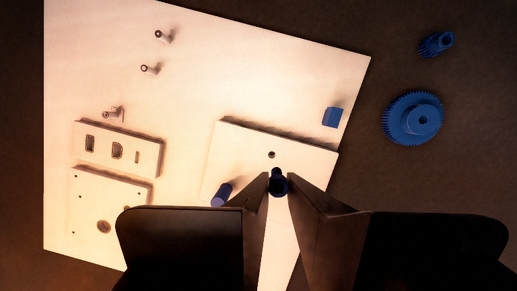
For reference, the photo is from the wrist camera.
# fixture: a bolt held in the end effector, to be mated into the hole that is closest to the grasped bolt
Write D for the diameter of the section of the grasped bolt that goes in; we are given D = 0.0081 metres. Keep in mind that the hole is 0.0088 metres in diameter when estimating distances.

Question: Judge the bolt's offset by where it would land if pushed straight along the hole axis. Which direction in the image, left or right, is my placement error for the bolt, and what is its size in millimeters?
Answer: Right, 2 mm

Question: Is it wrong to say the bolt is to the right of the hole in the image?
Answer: No

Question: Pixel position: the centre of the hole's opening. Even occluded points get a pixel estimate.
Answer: [271, 154]

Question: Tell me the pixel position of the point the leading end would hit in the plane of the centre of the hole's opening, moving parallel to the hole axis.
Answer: [273, 150]

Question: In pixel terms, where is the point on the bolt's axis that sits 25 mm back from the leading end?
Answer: [278, 185]

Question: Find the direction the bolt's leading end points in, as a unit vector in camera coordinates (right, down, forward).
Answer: [0.06, -0.19, 0.98]

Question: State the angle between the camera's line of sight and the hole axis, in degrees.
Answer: 14°

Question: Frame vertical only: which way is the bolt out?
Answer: Toward the top

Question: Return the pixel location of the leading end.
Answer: [276, 171]

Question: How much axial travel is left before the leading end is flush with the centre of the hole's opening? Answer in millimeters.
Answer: Unclear when looking along the axis: probably 57 to 78 mm. A look from the side would settle it.
